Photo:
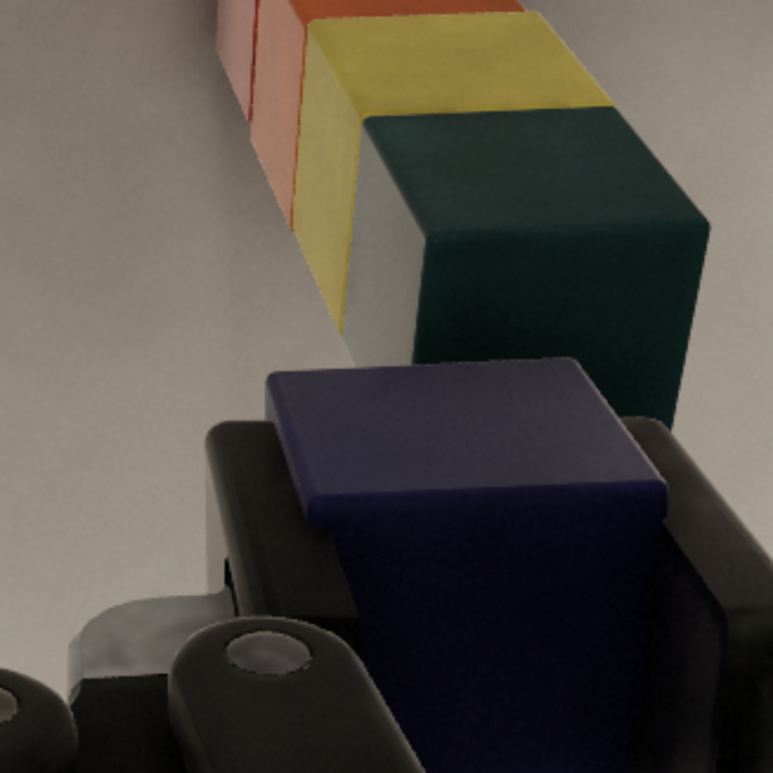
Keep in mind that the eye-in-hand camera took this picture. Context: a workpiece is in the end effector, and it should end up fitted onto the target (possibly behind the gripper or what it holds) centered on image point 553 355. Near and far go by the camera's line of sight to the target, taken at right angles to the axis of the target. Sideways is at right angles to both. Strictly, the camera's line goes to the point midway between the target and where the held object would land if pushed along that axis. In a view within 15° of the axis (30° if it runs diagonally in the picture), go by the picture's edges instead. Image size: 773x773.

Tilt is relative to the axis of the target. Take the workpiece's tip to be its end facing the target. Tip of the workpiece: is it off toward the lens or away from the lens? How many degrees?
Away from the lens, 10.9°
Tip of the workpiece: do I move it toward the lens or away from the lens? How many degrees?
Toward the lens, 10.9°
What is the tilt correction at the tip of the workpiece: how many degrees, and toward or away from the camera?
10.9° toward the camera
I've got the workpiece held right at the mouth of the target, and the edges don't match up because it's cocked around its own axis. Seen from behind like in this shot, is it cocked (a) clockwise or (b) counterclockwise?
b
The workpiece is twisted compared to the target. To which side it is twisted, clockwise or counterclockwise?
Counterclockwise
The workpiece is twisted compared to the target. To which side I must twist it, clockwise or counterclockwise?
Clockwise
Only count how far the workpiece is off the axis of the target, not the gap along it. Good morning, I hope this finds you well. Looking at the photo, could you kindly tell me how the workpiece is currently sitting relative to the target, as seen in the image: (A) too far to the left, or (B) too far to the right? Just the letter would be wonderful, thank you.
A
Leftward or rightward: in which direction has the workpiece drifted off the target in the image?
Leftward
